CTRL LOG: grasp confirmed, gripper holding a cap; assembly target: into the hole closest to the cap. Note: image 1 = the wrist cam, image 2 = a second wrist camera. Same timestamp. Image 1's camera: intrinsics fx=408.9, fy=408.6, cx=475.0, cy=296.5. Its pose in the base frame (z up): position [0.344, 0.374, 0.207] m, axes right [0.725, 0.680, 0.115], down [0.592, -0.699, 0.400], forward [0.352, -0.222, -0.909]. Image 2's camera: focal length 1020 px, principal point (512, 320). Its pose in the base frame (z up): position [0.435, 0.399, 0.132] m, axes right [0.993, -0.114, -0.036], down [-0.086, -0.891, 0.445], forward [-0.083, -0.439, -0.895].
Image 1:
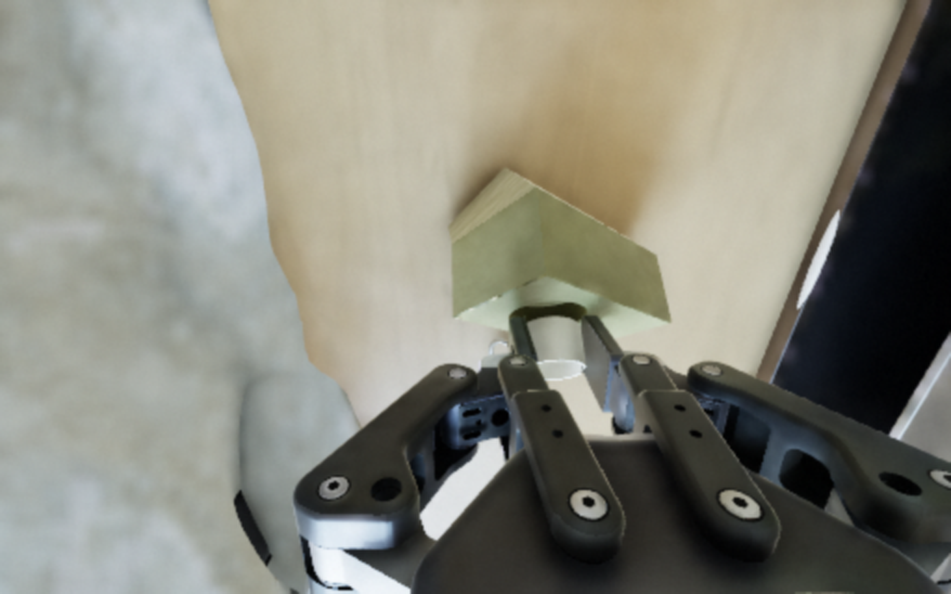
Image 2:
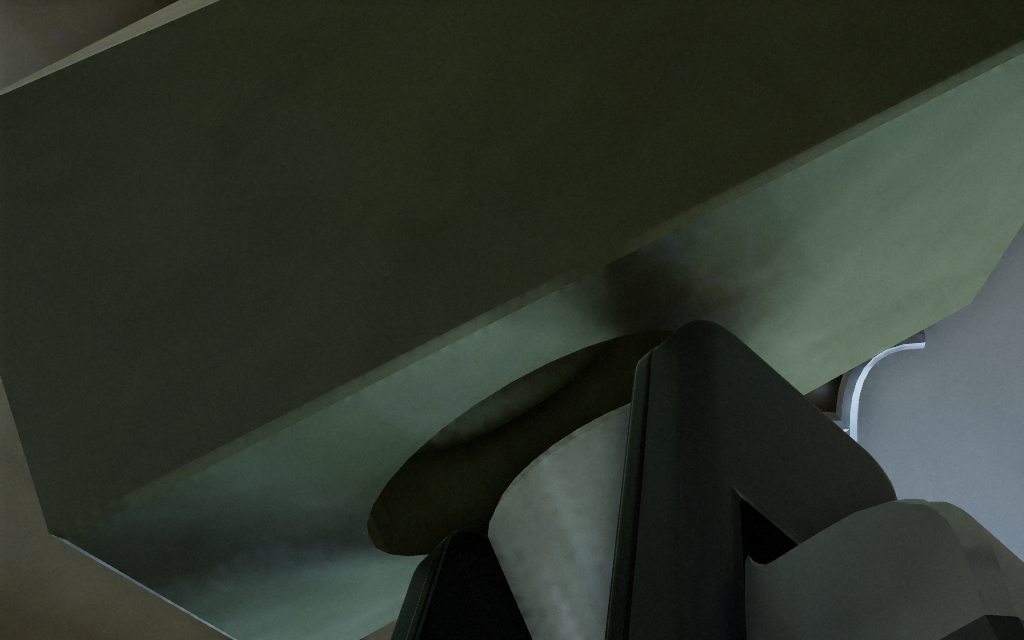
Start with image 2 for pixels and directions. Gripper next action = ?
Tilt the cap's back end 4 deg to the right and 5 deg away from the viewer, pivoting on its leading end. Shift the cap 5.0 mm to the left and 5.3 mm toward the viewer. Then push it straight in.
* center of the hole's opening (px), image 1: (547, 315)
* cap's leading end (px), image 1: (549, 328)
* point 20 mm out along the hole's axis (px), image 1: (552, 363)
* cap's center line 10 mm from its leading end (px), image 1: (551, 350)
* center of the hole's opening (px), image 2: (542, 451)
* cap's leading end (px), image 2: (621, 469)
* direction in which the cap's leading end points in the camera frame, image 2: [-0.39, -0.76, 0.52]
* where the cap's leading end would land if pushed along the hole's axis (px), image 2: (602, 438)
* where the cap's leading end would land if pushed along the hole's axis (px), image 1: (548, 321)

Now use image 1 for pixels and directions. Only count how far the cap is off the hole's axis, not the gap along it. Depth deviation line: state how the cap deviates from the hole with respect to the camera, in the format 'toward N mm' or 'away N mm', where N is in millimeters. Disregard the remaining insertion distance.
away 7.3 mm

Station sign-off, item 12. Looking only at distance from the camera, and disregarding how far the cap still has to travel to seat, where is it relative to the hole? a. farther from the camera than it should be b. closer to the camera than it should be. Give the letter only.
a
